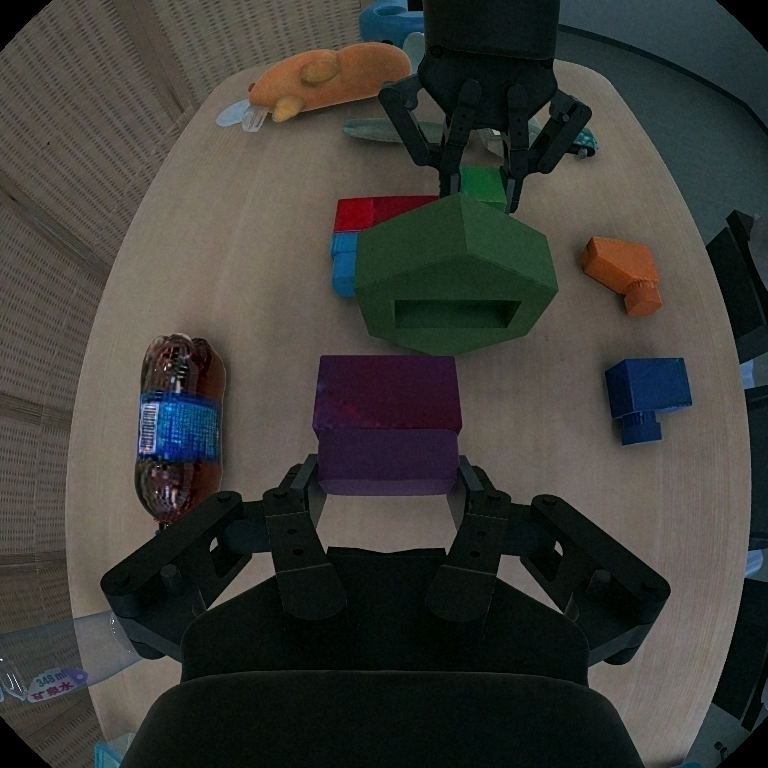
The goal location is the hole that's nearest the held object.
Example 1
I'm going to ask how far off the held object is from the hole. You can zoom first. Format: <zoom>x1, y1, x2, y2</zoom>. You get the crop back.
<zoom>190, 180, 600, 590</zoom>
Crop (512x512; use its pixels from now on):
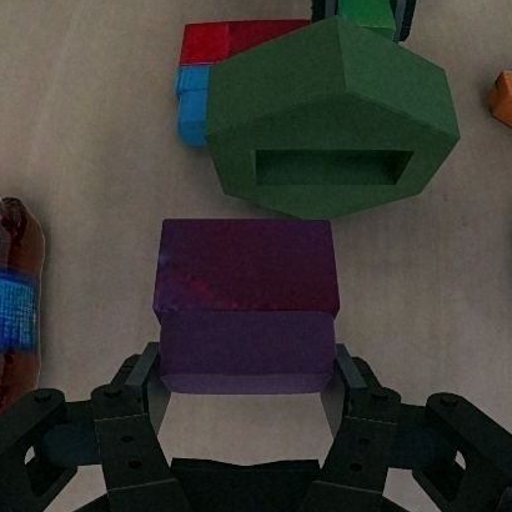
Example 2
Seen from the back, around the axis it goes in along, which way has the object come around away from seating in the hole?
Clockwise
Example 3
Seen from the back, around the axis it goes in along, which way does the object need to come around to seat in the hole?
Counterclockwise
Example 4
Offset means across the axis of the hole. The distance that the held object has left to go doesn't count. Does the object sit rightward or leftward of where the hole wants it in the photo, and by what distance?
Leftward, 35 mm
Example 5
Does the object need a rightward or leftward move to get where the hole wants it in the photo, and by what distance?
Rightward, 35 mm
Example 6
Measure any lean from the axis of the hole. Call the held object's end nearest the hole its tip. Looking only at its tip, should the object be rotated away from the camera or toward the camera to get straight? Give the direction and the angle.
Toward the camera, 16°
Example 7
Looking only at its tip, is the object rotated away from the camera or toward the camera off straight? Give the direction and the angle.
Away from the camera, 16°
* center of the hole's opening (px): (330, 168)
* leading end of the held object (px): (246, 240)
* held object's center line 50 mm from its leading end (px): (246, 363)
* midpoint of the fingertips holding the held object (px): (246, 372)
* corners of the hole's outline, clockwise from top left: (249, 150), (415, 150), (395, 185), (255, 185)
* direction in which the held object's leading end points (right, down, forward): [0.00, -0.86, 0.51]
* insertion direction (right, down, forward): [0.02, -0.97, 0.25]
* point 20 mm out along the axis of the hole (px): (332, 213)
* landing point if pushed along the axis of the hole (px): (247, 168)
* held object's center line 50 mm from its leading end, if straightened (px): (244, 369)
